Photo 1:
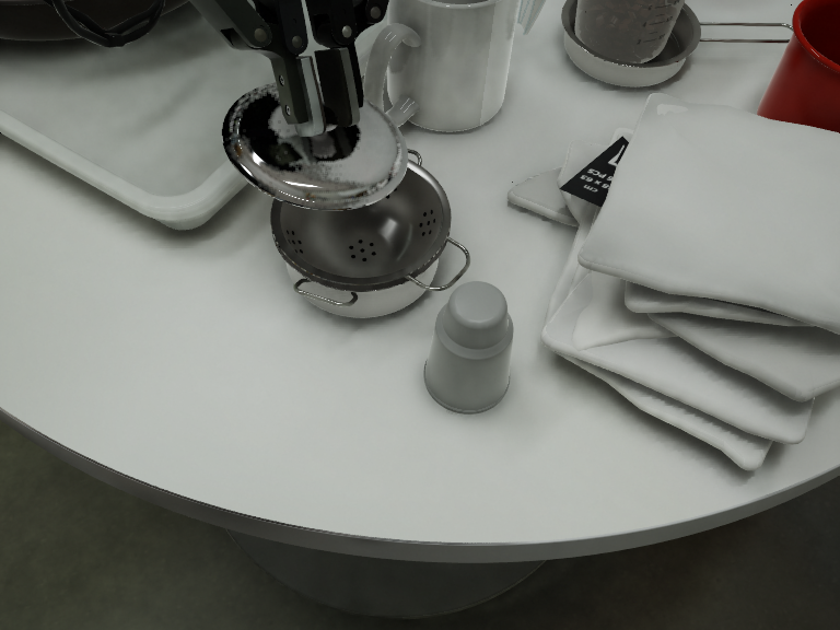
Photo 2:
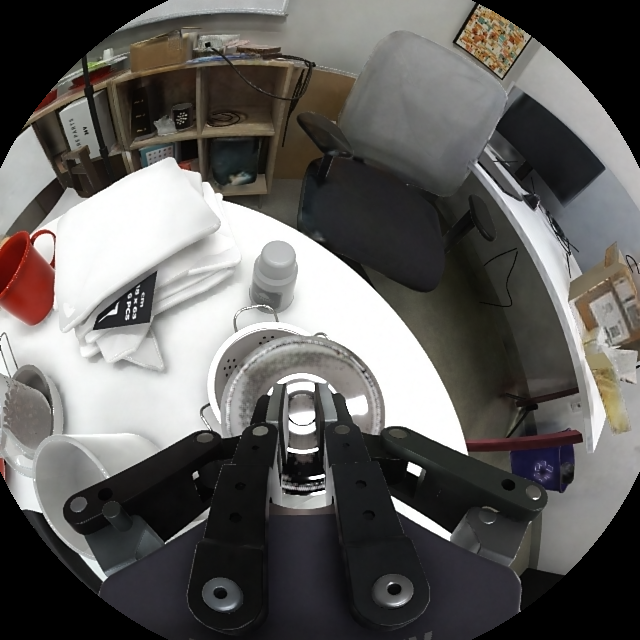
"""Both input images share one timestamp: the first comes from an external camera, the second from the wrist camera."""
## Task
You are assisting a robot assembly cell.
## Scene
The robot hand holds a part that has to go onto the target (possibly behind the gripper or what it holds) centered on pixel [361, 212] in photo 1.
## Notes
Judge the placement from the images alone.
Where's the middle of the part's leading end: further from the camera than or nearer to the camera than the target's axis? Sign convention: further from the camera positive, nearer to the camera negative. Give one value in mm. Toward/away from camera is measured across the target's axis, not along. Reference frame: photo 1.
+12
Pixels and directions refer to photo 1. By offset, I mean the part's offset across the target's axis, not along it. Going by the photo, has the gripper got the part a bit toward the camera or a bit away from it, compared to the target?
A bit away from the camera, 12 mm.
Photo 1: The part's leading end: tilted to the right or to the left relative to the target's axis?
left
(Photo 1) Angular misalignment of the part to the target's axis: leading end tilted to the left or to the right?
left
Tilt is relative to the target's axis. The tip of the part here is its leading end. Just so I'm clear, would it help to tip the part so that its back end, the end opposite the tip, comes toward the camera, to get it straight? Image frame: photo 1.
Yes
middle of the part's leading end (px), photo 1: [317, 143]
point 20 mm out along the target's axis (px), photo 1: [360, 187]
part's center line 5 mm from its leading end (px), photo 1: [318, 135]
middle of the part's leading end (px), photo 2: [302, 413]
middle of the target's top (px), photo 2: [274, 385]
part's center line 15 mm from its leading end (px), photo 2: [302, 410]
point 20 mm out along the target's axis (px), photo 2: [277, 381]
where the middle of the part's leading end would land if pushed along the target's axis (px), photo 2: [291, 414]
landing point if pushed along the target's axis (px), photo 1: [321, 197]
